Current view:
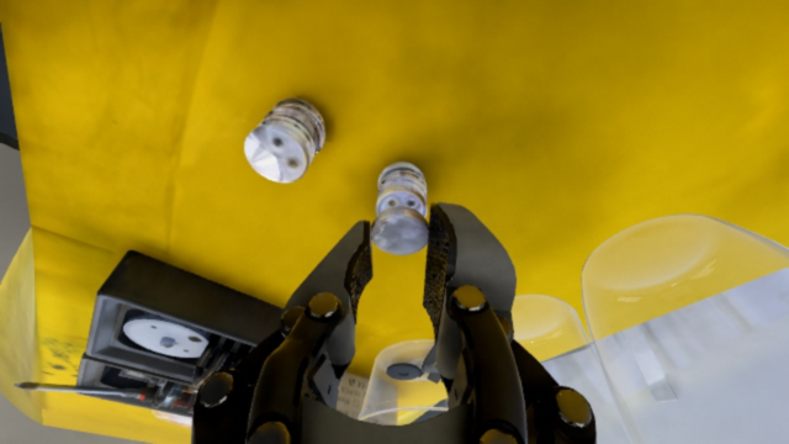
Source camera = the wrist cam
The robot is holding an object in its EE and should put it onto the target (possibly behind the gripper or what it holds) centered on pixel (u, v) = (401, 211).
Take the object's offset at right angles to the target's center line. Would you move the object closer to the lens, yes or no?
No

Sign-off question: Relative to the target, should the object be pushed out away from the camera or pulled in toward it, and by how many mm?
Out away from the camera, 5.8 mm
